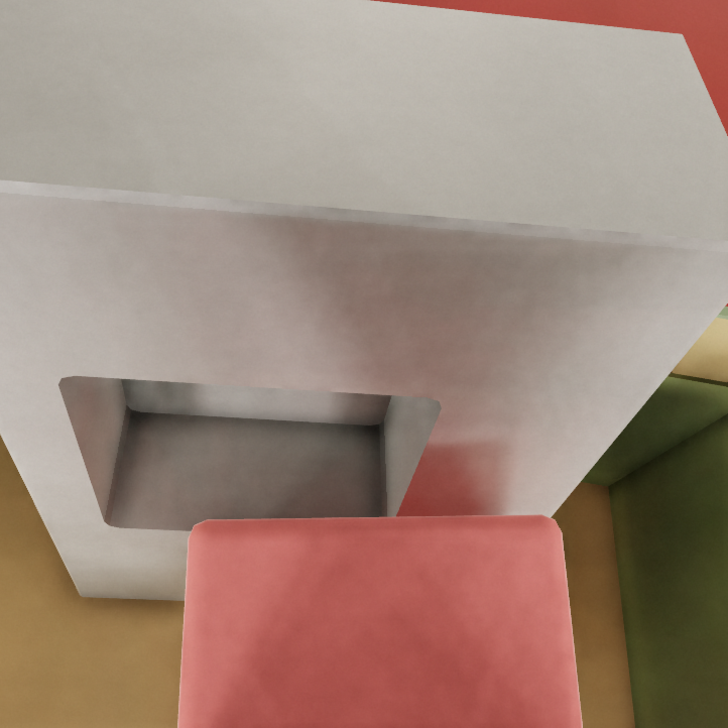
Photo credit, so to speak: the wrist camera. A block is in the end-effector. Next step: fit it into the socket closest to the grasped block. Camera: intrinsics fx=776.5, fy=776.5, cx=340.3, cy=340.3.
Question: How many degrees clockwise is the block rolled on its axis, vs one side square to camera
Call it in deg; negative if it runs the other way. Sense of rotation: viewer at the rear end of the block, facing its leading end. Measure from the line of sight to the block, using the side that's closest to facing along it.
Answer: +1
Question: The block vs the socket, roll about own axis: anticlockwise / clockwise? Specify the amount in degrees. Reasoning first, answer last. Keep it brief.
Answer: Across its leading end, its midline runs from (221, 537) to (524, 533)
Matched to the socket, that would run from (219, 534) to (518, 535)
So it's rolled about 8° anticlockwise
Answer: Anticlockwise, 8°
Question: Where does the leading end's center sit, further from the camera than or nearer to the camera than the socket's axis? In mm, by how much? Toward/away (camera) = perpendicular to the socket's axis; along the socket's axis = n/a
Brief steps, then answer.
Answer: Leading end at (372, 535), socket at (250, 472)
Gap along the axis ≈ 8.2 mm
Pushed straight in, it lands at (371, 497)
Its miss has a component of 22.4 px further from the camera
Scale that way ≈ 2.17 px/mm
Offset = 22.4 / 2.17 = 10.3 mm
Answer: Further, 10.3 mm
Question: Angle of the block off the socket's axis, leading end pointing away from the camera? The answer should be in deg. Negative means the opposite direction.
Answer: -16
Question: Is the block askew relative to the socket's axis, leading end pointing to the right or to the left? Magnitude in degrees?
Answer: Left, 1°
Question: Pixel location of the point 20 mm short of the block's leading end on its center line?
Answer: (374, 642)
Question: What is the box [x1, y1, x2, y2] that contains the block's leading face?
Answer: [190, 512, 559, 551]
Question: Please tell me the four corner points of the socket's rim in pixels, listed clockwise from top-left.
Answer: (54, 374), (445, 398), (386, 540), (105, 527)
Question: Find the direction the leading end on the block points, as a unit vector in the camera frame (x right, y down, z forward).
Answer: [-0.01, -0.94, 0.35]
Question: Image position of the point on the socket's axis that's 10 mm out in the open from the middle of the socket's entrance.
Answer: (247, 521)
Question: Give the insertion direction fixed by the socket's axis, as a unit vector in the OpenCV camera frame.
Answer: [0.00, -0.81, 0.59]
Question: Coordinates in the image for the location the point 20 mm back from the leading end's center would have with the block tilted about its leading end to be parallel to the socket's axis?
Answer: (374, 638)
